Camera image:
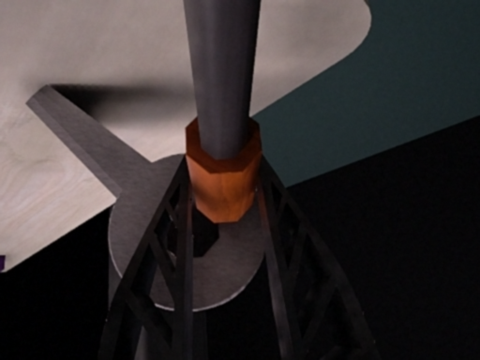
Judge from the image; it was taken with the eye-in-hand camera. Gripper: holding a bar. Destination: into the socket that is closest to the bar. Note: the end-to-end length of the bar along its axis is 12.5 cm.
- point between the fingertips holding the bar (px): [222, 154]
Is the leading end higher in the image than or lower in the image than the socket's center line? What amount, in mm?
higher, 8.6 mm
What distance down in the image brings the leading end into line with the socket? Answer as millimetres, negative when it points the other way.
8.6
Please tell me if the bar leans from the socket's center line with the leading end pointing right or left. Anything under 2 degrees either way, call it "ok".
ok
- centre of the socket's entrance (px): [188, 227]
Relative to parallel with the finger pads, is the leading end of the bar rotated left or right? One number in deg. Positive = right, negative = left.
0
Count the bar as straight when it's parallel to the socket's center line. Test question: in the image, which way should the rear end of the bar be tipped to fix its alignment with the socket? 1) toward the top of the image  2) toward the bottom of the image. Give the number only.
2
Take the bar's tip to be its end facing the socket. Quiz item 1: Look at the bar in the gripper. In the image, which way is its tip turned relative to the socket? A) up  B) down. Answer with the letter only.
B
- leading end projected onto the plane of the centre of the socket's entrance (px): [224, 201]
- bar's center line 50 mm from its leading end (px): [222, 113]
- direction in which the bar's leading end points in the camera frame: [-0.03, 0.37, 0.93]
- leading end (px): [223, 195]
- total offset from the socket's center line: 14.4 mm
